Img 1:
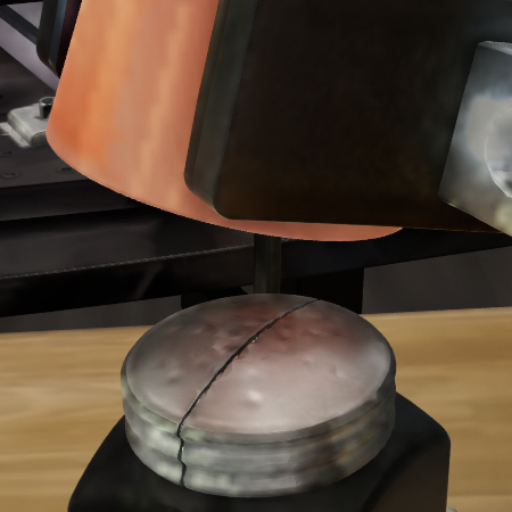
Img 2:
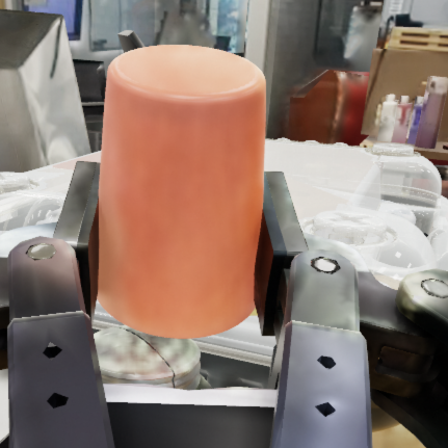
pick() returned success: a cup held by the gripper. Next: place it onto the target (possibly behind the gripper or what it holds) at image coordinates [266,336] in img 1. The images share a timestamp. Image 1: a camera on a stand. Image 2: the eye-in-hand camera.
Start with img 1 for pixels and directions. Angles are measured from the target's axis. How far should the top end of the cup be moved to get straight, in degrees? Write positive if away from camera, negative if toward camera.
-7.2°
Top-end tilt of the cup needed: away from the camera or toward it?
The top end needs tilting 7.2° toward the camera.
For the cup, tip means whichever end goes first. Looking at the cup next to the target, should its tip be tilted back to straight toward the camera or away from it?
Its tip should be tilted back away from the camera.
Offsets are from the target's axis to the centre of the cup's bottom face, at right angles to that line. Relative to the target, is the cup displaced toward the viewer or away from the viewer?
Away from the viewer
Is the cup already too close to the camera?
No
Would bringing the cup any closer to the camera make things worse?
No
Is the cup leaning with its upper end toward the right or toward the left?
Its upper end is leaning toward the right.
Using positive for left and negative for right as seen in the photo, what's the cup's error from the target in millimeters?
+3.8 mm
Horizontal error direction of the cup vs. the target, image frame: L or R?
L
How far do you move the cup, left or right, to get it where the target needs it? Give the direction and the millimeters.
3.8 mm right
